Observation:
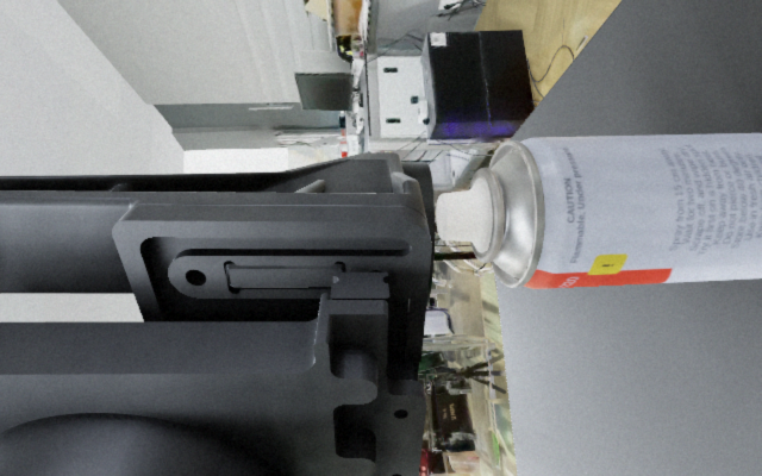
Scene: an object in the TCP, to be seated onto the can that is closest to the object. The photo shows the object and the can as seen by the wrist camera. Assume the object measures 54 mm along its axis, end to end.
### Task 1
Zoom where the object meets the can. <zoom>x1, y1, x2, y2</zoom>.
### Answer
<zoom>330, 130, 550, 350</zoom>
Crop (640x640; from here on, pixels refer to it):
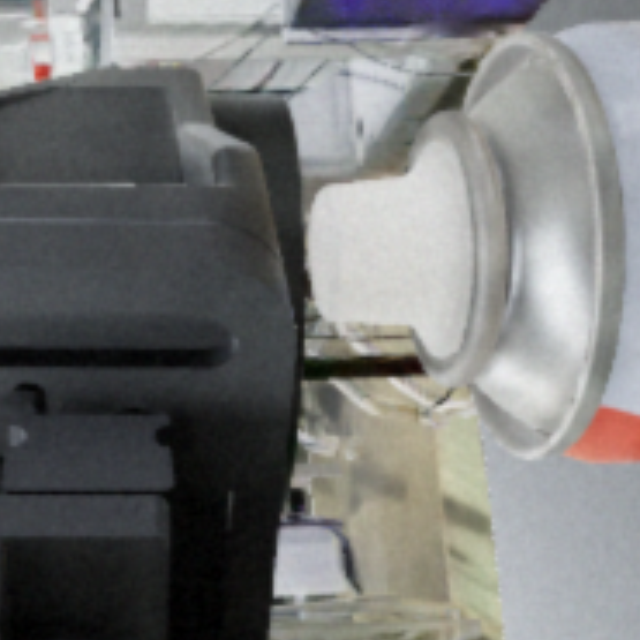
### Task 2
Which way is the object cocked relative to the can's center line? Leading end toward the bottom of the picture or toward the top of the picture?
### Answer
down
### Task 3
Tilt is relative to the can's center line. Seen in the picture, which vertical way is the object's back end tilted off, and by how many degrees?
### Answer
Up, 2.7°
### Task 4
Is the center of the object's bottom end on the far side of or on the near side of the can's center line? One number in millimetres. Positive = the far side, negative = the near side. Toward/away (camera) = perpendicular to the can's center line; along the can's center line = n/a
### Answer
7.6
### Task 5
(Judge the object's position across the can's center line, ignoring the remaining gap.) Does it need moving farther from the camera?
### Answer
No.
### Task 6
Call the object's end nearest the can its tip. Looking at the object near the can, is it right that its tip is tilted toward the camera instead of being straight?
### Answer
Yes
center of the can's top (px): (320, 254)
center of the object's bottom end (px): (275, 308)
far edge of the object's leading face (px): (253, 305)
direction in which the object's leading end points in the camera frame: [1.00, 0.01, 0.02]
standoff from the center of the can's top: 4.3 mm
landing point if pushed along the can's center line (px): (309, 306)
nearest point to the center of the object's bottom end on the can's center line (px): (284, 256)
